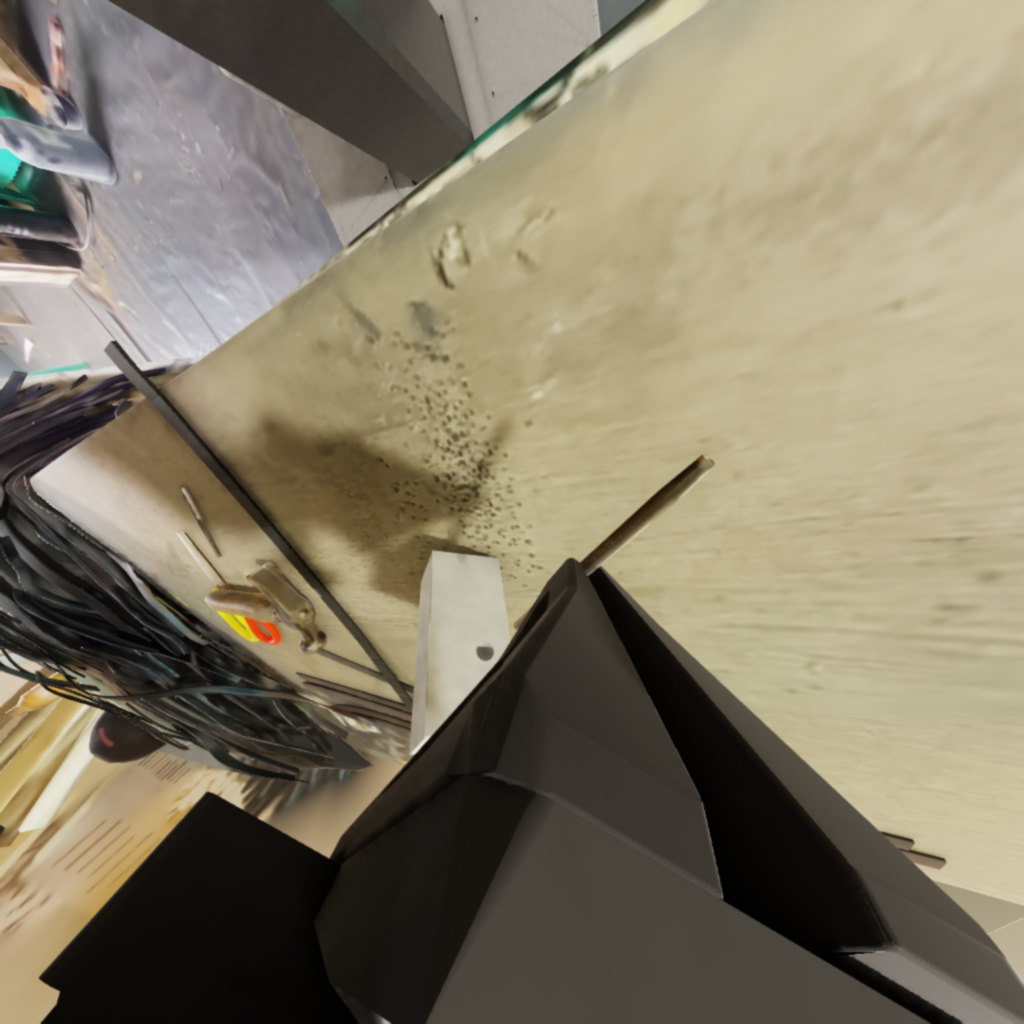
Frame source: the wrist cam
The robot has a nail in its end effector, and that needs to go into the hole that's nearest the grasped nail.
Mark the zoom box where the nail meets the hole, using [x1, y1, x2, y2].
[440, 580, 540, 680]
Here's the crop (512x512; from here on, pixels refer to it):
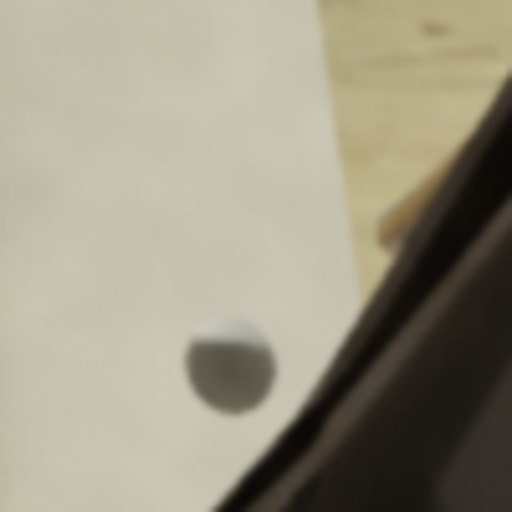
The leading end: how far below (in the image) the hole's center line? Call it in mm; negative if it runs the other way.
+1.3
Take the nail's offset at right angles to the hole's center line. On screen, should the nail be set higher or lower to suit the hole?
higher
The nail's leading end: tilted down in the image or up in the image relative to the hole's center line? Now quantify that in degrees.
Unclear from this view: somewhere between 16 degrees up and 27 degrees down. A closer look or another angle would help.
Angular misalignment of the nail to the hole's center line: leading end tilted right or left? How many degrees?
Hard to tell from this view: somewhere between 29 degrees left and 14 degrees right. I'd look again from closer, or from another side.
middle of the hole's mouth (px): [231, 364]
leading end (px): [400, 239]
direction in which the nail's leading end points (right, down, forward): [-0.42, 0.63, 0.65]
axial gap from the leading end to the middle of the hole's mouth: 31.5 mm
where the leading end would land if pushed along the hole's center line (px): [271, 385]
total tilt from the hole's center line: 4 degrees
